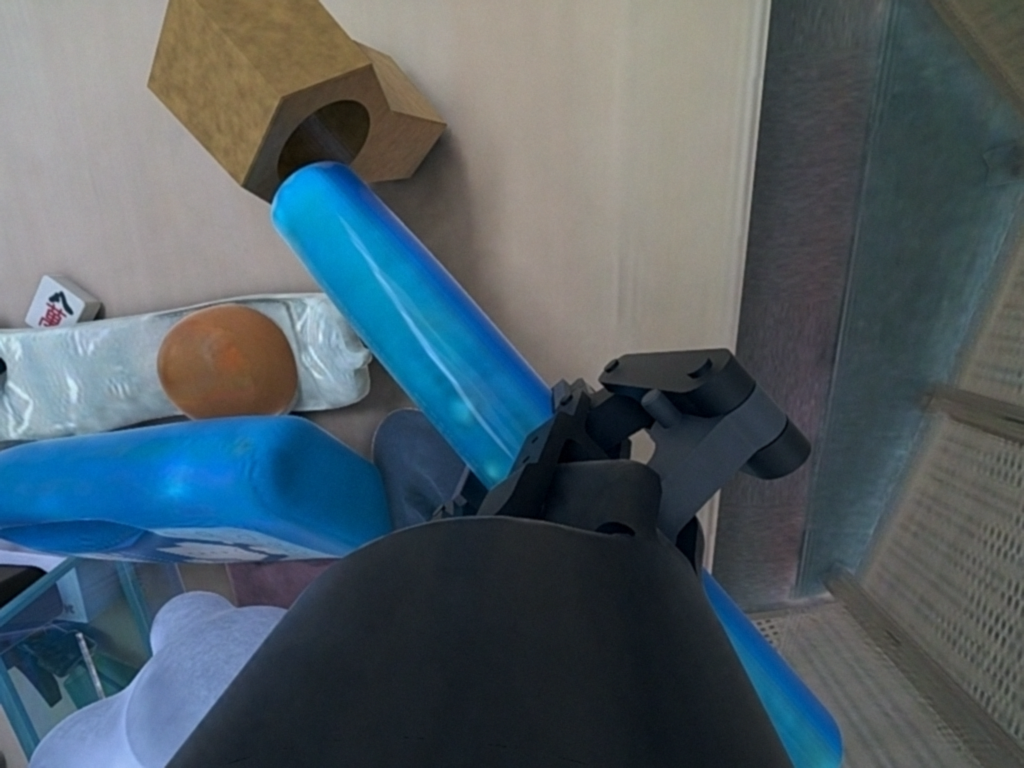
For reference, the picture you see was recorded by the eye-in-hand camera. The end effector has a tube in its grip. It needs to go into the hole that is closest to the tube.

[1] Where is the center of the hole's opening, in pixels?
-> (326, 148)
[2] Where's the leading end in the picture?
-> (316, 202)
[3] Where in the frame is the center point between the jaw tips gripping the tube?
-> (530, 441)
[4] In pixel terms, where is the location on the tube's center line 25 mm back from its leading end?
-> (350, 241)
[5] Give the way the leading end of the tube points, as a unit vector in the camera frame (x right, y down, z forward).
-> [-0.65, -0.75, 0.12]
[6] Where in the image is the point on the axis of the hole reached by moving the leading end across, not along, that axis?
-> (345, 169)
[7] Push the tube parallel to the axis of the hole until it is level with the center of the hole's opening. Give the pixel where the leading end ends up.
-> (298, 182)
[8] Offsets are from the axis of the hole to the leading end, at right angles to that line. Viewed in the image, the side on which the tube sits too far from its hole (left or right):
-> Left
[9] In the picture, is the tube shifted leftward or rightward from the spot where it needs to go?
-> It's shifted leftward.
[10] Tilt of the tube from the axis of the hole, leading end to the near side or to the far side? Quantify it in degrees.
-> 13.9° to the far side
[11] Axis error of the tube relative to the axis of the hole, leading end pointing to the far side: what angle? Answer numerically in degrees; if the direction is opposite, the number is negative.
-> +13.9
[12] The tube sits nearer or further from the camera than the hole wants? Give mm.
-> Further, 4.8 mm.
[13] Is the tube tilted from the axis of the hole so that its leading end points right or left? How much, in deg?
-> 1.0° right
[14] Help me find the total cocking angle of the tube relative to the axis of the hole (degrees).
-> 14.0
